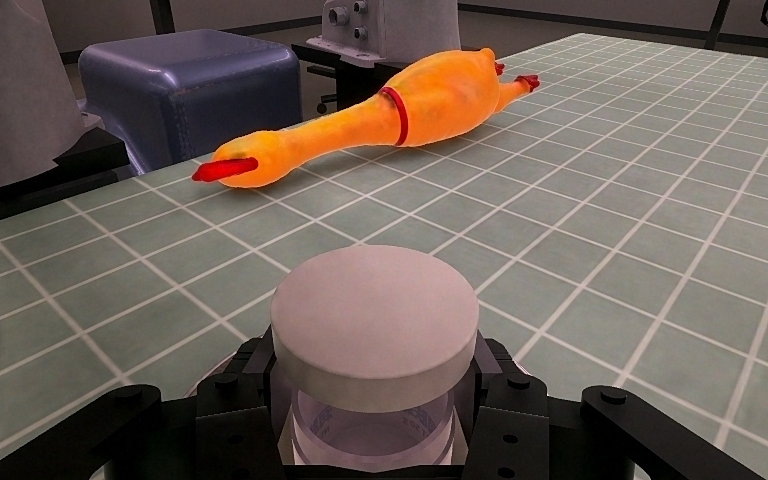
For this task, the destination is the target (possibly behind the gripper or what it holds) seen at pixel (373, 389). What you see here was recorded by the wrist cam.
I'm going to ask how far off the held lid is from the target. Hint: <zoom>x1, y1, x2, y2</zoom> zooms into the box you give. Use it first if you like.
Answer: <zoom>190, 180, 490, 480</zoom>
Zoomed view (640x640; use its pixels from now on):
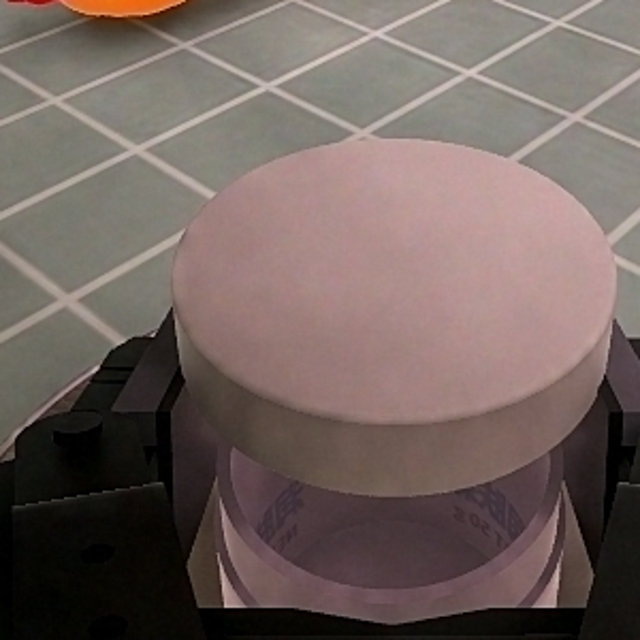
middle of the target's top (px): x=390, y=446
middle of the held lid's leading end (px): x=394, y=326
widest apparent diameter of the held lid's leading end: 427 px
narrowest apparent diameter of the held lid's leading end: 294 px
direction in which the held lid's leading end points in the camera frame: [-0.02, 0.85, 0.52]
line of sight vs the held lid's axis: 48°
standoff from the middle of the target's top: 18.1 mm
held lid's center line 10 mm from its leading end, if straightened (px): x=395, y=263
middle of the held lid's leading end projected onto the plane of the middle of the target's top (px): x=393, y=428

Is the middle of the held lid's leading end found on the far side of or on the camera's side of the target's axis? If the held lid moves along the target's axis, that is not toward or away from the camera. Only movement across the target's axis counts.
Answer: far side

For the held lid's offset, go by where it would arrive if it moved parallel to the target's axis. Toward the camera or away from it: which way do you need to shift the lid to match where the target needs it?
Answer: Toward

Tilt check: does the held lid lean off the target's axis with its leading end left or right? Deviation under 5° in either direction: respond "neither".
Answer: neither
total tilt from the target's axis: 0°
